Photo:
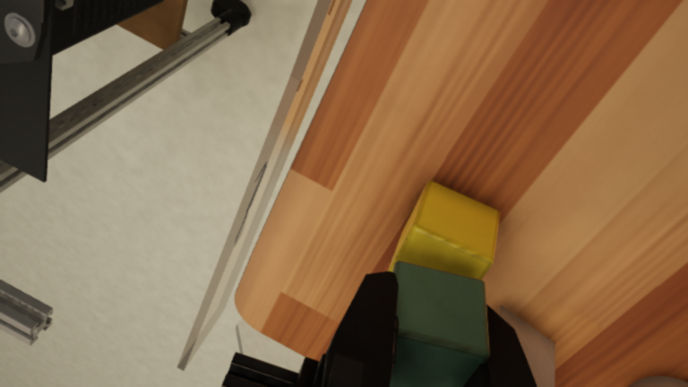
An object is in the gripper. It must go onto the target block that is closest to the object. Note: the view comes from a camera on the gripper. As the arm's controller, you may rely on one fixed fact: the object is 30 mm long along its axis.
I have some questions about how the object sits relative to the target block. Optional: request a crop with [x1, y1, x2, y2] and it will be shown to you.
[300, 147, 540, 387]
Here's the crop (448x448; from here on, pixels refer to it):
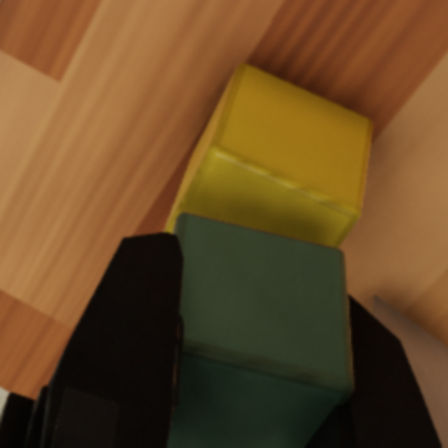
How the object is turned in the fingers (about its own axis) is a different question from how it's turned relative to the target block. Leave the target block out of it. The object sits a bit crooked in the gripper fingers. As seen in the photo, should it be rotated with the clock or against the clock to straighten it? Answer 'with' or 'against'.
with
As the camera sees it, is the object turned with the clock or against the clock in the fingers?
against
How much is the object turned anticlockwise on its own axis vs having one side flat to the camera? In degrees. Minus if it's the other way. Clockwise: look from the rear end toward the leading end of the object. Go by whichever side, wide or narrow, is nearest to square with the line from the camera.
-11.7
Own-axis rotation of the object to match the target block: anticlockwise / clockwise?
clockwise
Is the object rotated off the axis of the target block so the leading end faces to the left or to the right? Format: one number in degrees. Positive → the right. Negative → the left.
-8.0
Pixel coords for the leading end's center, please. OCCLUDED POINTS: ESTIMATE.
(241, 285)
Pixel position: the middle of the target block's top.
(254, 233)
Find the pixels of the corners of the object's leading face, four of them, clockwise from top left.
(178, 205), (347, 246), (299, 358), (145, 320)
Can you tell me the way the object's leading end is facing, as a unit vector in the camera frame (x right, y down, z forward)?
[0.17, -0.56, 0.81]
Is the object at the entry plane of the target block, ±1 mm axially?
no
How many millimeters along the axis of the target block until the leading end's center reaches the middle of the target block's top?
13.6 mm
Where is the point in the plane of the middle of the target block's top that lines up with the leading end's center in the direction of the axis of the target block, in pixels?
(255, 233)
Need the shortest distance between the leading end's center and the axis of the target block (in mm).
0.3 mm
